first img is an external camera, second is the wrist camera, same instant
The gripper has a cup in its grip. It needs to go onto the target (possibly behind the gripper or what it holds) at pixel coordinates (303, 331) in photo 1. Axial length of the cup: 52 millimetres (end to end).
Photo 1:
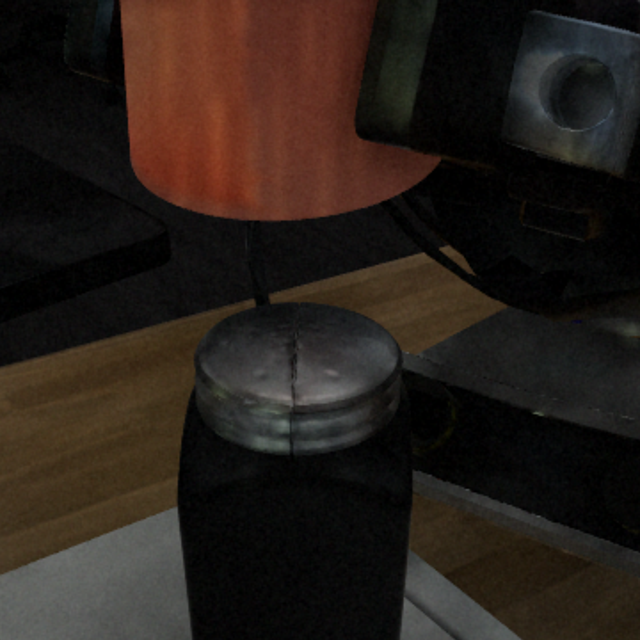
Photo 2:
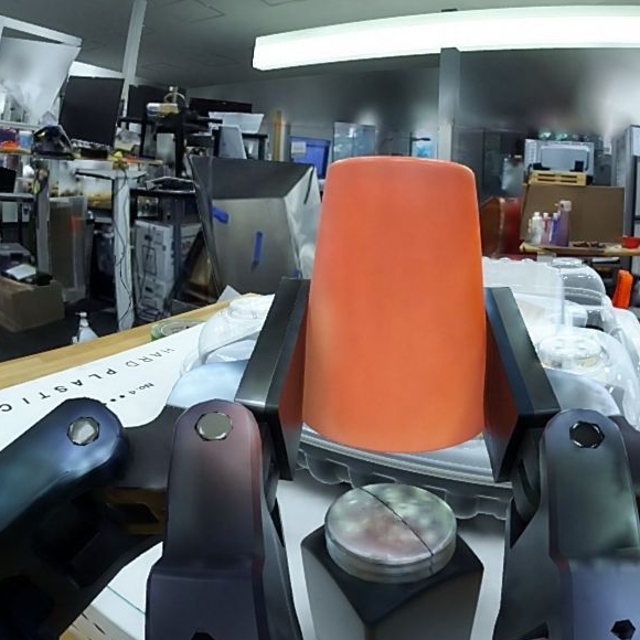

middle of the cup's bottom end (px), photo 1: (289, 147)
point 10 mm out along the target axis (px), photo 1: (304, 267)
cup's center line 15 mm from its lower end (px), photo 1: (281, 22)
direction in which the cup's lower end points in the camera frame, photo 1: [0.03, 0.70, 0.71]
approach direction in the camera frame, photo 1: [-0.04, 0.76, 0.65]
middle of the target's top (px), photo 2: (390, 514)
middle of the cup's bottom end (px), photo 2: (393, 411)
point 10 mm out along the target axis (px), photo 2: (391, 483)
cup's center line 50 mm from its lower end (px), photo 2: (400, 178)
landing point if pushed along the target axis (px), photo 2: (390, 503)
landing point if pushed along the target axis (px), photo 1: (287, 341)
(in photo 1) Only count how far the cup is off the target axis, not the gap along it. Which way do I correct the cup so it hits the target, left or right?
right
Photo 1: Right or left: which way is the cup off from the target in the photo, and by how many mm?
Left, 2.3 mm
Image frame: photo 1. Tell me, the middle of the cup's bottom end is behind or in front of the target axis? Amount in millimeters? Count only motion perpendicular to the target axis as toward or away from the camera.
in front, 3.1 mm
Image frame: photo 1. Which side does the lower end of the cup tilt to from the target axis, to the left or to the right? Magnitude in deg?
right, 3.8 deg
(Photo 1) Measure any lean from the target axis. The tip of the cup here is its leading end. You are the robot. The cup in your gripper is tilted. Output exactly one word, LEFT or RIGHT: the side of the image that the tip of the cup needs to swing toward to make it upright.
LEFT
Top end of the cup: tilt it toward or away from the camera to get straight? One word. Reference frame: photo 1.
away
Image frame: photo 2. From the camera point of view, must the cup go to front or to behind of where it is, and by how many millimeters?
To front, 3.9 mm
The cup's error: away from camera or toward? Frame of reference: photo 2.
Away from the camera.
